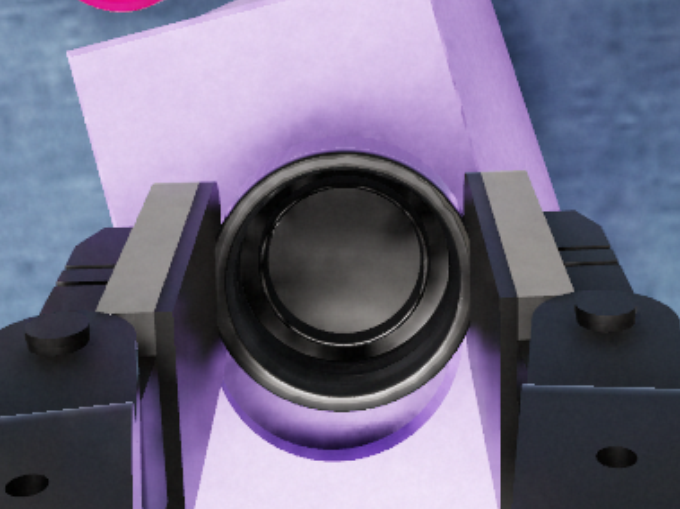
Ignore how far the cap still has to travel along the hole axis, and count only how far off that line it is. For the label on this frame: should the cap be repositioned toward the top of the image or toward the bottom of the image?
Bottom
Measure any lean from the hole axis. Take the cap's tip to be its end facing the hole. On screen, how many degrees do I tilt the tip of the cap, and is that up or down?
11°, down
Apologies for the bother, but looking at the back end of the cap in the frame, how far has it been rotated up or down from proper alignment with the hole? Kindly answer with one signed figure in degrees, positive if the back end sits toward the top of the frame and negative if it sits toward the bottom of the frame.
-11°
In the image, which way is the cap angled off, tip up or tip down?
Tip up
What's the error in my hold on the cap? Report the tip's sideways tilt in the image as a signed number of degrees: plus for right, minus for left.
4°
